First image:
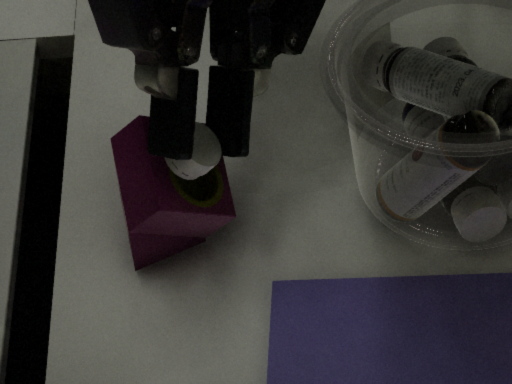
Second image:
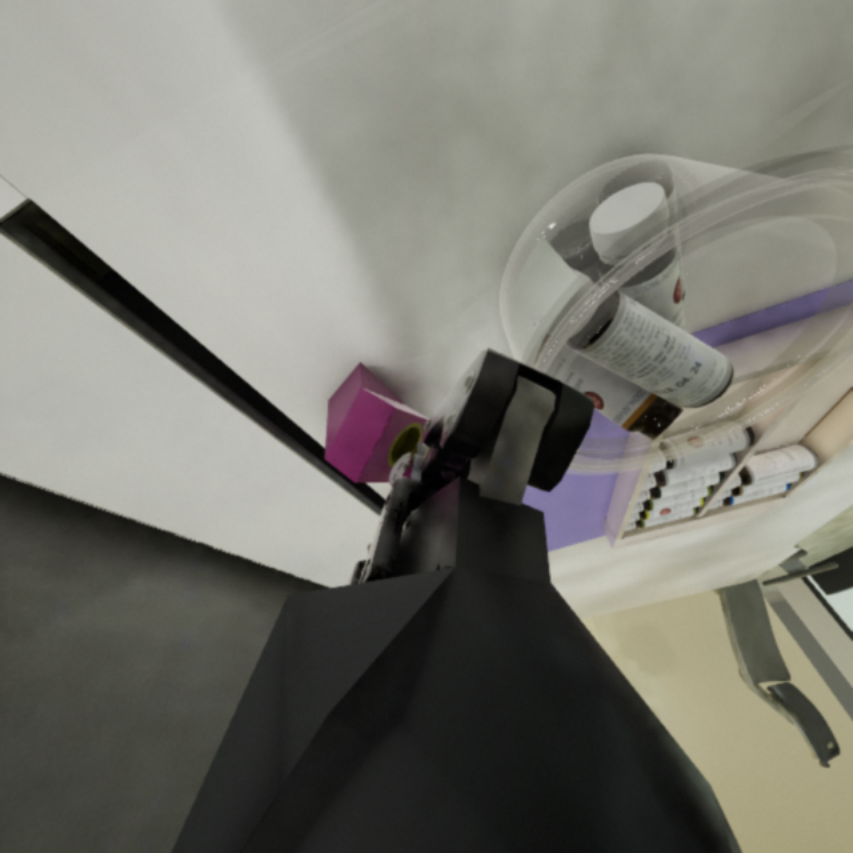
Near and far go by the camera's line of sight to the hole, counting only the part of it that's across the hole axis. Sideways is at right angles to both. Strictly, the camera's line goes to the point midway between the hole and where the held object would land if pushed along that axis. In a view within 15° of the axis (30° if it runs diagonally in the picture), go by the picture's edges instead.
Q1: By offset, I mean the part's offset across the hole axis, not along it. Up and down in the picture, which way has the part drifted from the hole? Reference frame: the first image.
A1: Up
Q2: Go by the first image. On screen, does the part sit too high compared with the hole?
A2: Yes
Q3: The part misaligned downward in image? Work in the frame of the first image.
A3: No
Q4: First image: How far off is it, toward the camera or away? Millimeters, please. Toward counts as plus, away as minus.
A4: +6.7 mm
